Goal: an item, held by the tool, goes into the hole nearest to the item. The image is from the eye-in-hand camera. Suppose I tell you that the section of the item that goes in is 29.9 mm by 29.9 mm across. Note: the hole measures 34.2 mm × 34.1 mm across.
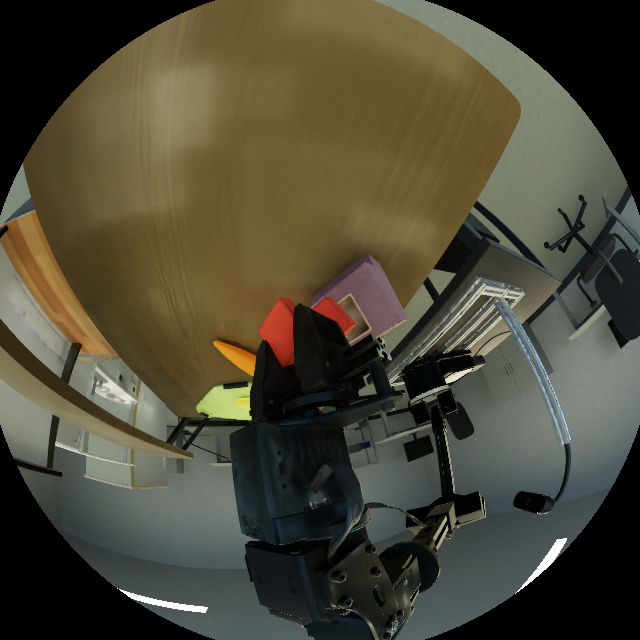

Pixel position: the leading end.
[332, 322]
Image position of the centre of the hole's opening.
[345, 322]
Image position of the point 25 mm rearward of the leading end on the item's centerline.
[313, 327]
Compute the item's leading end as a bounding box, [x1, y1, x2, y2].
[311, 295, 357, 349]
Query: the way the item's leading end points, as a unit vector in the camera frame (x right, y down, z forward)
[0.57, -0.10, 0.81]
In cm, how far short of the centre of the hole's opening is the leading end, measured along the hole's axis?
2.68 cm
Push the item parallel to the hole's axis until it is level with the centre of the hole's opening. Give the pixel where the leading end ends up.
[348, 321]
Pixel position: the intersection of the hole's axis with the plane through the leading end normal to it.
[328, 323]
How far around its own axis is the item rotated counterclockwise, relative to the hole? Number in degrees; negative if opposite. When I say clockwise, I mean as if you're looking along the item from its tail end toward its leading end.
11.7
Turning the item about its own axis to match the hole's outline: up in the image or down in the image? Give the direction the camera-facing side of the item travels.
down
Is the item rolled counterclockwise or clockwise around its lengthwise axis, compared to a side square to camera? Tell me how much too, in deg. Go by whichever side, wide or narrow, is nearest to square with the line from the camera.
32.7° counterclockwise
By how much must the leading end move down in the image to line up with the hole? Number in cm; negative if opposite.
0.04
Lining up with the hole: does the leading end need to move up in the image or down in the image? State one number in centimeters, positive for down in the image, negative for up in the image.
0.04
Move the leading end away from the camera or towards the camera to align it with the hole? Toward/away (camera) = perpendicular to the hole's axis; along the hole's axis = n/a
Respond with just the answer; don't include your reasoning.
away
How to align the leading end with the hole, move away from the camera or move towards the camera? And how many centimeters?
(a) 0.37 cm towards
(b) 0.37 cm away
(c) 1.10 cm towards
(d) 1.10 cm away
b
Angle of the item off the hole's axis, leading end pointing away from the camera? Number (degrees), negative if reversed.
-0.5
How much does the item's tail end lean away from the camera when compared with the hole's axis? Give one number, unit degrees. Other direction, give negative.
0.5
